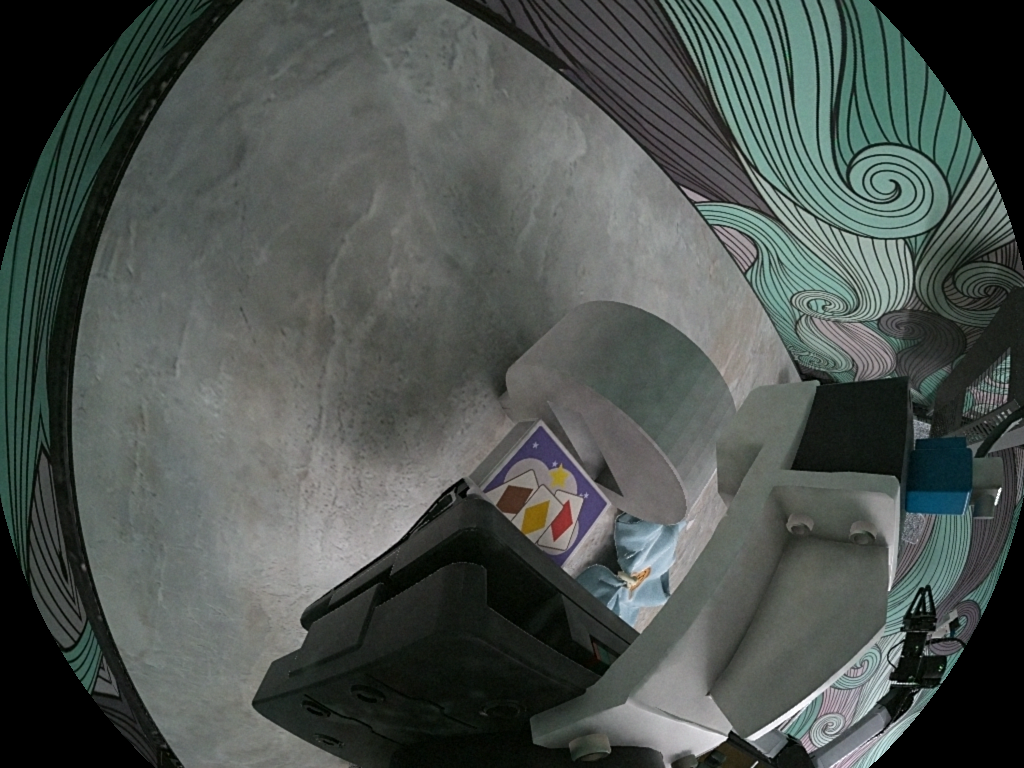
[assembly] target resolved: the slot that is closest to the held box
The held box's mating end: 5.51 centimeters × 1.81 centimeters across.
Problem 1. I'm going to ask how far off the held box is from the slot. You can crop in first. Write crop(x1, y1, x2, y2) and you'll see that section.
crop(490, 360, 700, 570)
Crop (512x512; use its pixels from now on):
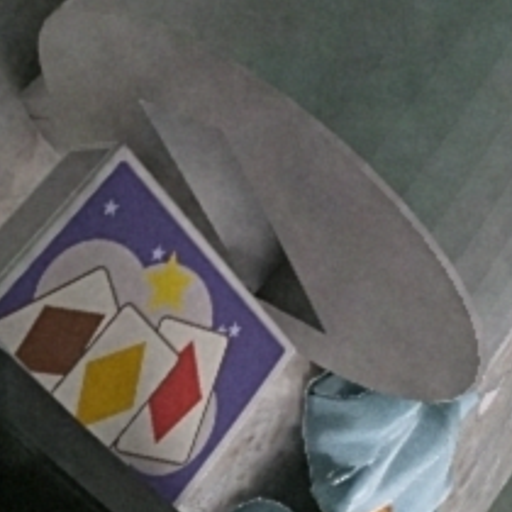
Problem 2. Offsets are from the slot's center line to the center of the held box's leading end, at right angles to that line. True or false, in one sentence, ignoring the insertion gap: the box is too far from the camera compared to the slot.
True, it is too far from the camera.
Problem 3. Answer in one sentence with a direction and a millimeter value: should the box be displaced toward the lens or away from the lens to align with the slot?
It should be displaced 14.1 mm toward the lens.
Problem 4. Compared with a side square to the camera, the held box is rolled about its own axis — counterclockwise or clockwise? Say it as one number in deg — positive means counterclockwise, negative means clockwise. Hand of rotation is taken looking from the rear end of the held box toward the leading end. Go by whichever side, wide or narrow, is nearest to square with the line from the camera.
-29
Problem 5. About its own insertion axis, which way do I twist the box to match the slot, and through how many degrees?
Clockwise, through 19 degrees.
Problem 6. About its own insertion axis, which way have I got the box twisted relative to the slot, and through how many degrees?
Counterclockwise, through 19 degrees.
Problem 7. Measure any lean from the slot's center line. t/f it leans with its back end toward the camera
true
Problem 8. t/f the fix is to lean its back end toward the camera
false
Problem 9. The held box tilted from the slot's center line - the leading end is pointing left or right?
left
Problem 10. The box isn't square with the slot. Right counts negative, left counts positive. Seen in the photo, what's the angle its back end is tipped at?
-4°
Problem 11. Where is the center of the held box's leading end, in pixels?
[190, 248]
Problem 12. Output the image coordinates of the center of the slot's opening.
[241, 227]
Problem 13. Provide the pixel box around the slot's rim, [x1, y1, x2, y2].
[136, 97, 327, 335]
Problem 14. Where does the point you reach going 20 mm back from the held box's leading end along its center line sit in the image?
[123, 330]
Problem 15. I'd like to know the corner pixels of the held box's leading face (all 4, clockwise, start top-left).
[73, 142], [124, 137], [300, 346], [241, 335]
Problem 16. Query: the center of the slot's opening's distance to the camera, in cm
15.1 cm
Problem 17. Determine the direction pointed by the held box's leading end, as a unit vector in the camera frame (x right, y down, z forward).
[0.64, -0.65, 0.41]
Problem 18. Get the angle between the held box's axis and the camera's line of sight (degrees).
69°
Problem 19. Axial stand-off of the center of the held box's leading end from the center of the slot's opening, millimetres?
4.9 mm
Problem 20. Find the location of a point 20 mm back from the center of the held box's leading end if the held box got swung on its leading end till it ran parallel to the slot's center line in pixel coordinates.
[116, 328]
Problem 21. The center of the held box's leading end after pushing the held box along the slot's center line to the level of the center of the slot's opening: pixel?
[207, 229]
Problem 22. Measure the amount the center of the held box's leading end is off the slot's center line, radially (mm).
14.8 mm
